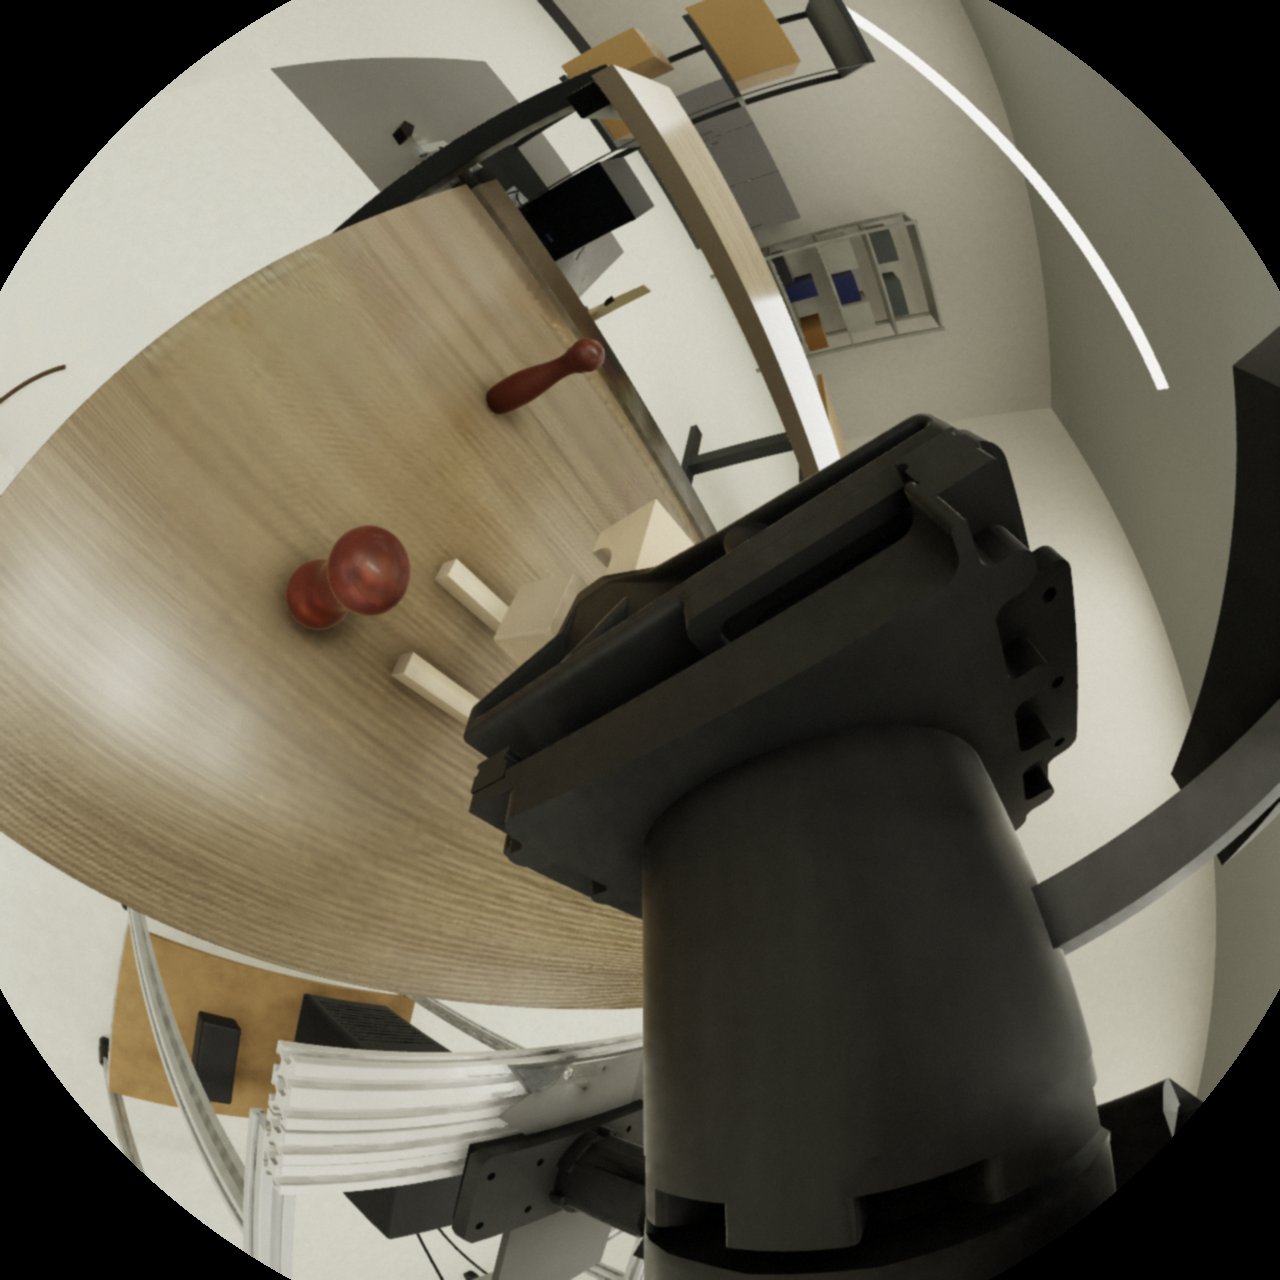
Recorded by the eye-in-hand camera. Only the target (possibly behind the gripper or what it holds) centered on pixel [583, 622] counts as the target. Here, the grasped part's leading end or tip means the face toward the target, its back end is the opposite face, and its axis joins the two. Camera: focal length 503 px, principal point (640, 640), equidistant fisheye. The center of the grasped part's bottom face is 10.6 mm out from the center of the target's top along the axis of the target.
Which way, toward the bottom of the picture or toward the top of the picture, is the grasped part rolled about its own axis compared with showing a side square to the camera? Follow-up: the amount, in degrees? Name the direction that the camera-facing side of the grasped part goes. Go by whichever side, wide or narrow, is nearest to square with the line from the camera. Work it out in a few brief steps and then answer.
Across its leading end, its midline runs from (580, 580) to (631, 630)
Square to the camera, that would run from (588, 571) to (624, 640)
So it's rolled about 29° toward the bottom of the picture
So: Down, 29 deg
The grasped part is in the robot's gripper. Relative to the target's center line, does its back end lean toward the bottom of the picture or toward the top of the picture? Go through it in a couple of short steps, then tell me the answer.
Leading end at (606, 606)
10 mm back along its center line: (627, 595)
If it were straight, that would be at (629, 602)
The difference has a component of 7.0 px toward the top of the picture
At about 2.79 px/mm, that's 7.0 / 2.79 = 2.5 mm
Its back end leans asin(2.5 / 10) = 14° that way, so its leading end points toward the bottom of the picture
So: Up
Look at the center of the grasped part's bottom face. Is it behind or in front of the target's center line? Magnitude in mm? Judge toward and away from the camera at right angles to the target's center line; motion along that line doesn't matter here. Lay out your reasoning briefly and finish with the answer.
Leading end at (606, 606), target at (583, 622)
Gap along the axis ≈ 10.6 mm
Pushed straight on, it lands at (583, 610)
Its miss has a component of 2.4 px away from the viewer
Scale that way ≈ 1.57 px/mm
Offset = 2.4 / 1.57 = 1.5 mm
So: Behind, 1.5 mm
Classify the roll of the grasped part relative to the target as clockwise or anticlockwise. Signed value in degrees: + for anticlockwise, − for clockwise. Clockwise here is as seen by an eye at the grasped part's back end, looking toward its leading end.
-3
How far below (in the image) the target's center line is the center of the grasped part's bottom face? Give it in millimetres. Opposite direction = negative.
-4.5
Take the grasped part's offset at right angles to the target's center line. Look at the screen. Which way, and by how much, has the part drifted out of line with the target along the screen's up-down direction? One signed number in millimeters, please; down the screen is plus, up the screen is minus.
-4.5 mm
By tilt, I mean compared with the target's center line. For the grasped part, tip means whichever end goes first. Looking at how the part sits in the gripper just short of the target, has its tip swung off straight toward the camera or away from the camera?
Its tip has swung 2° away from the camera.
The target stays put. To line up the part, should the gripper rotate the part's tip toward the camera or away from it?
Rotate the tip 2° toward the camera.
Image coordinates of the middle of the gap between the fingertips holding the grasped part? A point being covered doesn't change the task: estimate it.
(622, 615)
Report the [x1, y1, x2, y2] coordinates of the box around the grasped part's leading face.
[555, 532, 644, 693]
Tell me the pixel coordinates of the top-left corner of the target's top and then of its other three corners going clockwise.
(576, 568), (613, 616), (590, 677), (548, 629)
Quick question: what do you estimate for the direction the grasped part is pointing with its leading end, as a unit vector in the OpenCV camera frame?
[-0.77, 0.35, 0.54]
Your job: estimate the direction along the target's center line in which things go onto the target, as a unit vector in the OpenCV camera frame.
[-0.85, 0.11, 0.51]
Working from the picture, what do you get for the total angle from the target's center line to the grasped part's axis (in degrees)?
15 deg
